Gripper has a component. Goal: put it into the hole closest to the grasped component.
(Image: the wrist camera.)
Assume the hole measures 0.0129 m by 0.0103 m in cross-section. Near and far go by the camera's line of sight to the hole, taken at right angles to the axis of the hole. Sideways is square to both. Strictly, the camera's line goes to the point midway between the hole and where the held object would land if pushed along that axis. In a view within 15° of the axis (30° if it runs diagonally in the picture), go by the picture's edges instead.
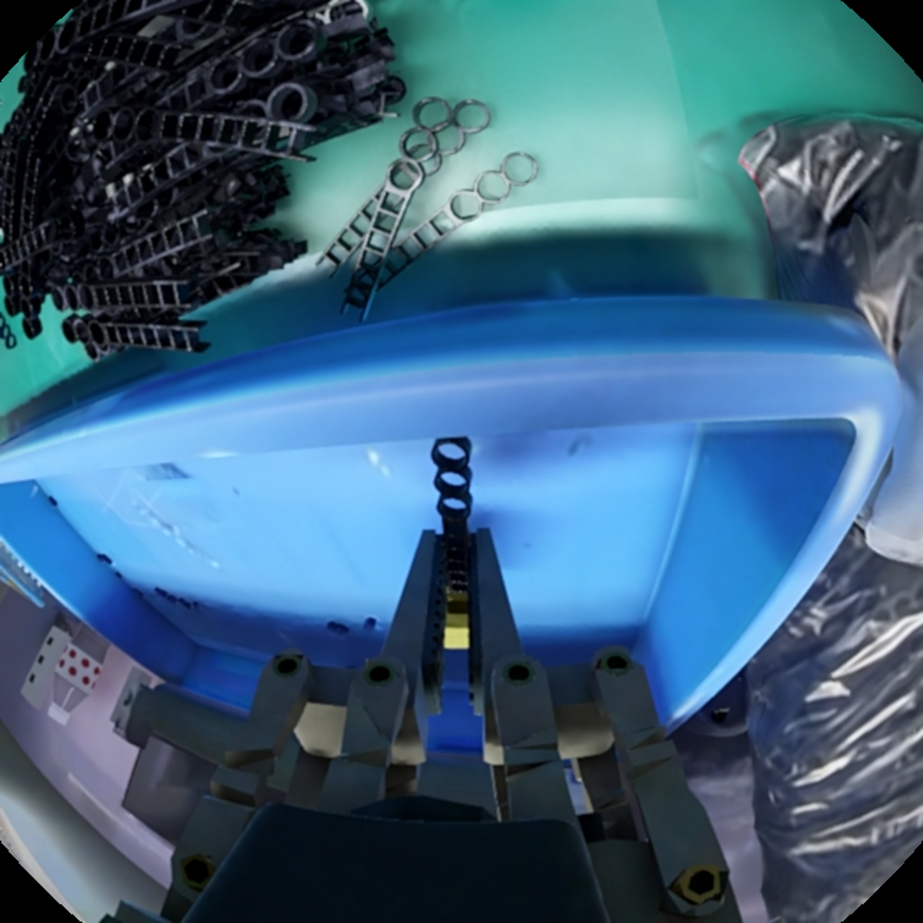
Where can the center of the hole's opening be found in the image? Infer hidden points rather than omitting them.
x=465, y=601
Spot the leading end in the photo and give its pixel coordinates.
x=460, y=593
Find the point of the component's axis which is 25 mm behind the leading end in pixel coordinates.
x=457, y=550
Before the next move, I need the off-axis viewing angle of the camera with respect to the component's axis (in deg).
32°
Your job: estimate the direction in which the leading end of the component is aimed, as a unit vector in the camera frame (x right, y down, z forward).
[0.03, 0.77, 0.63]
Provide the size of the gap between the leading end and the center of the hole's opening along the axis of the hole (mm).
3 mm
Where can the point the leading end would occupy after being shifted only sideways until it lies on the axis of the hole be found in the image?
x=466, y=599
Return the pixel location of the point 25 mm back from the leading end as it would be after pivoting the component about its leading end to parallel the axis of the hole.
x=472, y=570
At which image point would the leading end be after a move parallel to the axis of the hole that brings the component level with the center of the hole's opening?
x=459, y=595
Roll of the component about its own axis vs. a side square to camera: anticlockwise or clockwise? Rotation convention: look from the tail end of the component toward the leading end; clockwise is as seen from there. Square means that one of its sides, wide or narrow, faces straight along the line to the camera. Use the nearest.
clockwise
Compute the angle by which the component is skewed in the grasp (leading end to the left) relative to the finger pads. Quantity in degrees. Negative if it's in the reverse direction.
0
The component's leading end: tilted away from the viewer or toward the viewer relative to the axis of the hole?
toward
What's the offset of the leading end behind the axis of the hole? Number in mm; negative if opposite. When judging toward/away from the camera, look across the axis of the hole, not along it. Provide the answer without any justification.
1
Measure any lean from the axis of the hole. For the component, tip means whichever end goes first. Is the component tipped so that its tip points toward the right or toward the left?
Its tip points toward the right.
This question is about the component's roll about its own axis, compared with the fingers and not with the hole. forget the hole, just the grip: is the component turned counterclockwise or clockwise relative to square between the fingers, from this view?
clockwise
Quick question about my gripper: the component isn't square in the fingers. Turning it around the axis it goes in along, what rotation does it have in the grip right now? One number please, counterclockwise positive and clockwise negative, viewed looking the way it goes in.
-9°
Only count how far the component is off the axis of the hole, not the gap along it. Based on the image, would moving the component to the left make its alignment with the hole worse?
Yes
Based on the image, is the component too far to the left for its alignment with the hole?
Yes
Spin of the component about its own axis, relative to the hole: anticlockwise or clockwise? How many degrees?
clockwise, 11°
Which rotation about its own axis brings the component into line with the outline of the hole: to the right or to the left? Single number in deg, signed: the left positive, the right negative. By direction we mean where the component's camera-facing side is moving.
-11
